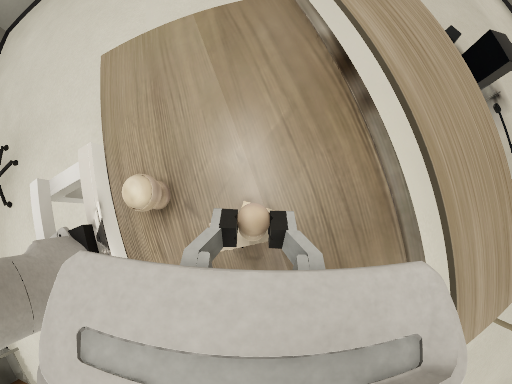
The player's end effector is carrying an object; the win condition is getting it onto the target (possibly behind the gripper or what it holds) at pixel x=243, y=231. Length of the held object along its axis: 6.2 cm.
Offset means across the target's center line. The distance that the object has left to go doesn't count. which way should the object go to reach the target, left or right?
left
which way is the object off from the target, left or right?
right
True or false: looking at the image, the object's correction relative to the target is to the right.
False
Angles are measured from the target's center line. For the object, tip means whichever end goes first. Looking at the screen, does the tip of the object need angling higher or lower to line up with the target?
Higher
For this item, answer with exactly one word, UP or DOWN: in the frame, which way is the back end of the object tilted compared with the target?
UP
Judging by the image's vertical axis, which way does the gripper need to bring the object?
Down
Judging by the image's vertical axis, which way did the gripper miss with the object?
Up
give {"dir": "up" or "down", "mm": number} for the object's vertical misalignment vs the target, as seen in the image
{"dir": "up", "mm": 5.5}
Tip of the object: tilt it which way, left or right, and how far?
9° to the right
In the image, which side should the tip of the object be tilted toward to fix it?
Right
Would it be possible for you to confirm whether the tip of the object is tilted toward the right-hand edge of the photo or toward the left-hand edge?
It is tilted toward the left-hand edge.
